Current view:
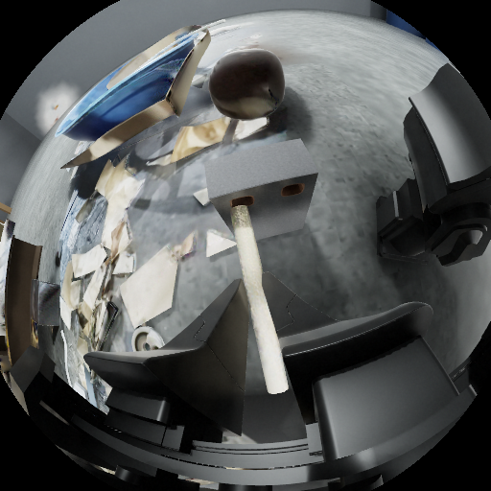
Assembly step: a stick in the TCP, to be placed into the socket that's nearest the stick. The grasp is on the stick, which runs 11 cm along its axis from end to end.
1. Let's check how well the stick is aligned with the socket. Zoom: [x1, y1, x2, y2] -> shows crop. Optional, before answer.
[190, 160, 290, 260]
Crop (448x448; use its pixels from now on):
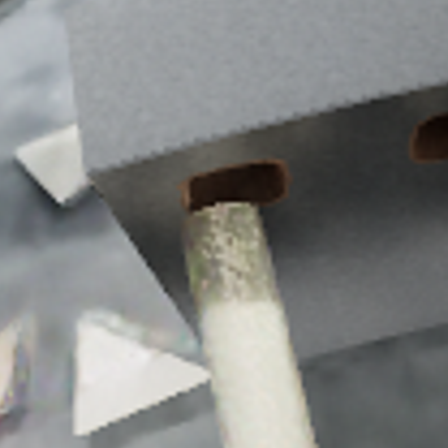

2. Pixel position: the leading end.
(219, 217)

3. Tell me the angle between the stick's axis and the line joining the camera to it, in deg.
59.1°

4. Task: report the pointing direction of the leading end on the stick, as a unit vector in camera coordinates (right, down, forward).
[-0.20, -0.92, 0.33]

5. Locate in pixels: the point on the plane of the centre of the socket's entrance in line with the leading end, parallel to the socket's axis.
(217, 209)

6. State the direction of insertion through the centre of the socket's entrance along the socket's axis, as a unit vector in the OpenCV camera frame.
[-0.20, -0.93, 0.31]

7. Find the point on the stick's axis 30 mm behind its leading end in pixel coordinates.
(263, 418)

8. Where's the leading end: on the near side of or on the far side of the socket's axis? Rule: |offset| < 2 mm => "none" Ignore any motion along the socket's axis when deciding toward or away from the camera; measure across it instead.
Far side

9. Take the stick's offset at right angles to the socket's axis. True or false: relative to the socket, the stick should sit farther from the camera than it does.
False

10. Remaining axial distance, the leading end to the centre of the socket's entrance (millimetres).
1.4 mm

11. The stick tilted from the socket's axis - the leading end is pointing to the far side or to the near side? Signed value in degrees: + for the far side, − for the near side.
+1.4
